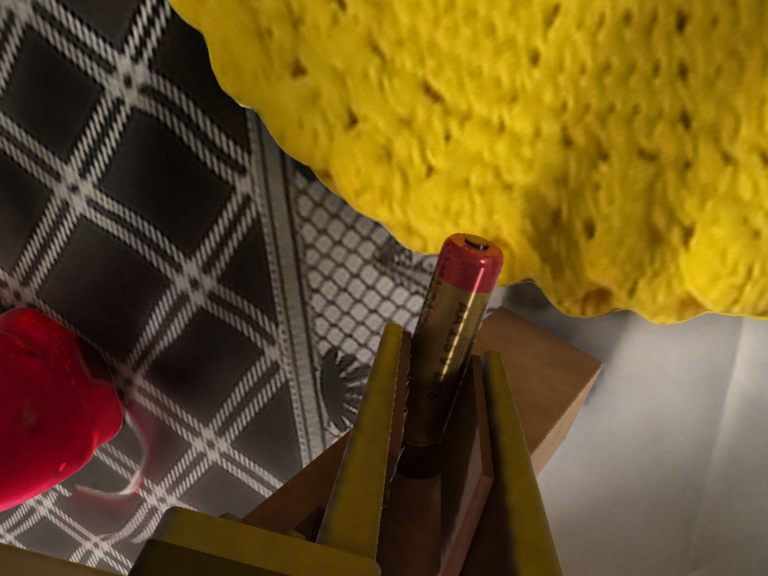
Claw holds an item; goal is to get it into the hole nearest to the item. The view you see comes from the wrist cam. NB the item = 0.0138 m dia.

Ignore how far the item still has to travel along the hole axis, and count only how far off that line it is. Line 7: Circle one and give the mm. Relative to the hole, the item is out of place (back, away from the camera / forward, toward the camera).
Back, away from the camera, 3 mm
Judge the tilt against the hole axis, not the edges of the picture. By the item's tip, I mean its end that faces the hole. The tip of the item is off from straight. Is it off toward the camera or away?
toward
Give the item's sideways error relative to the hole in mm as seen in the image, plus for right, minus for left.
-2 mm
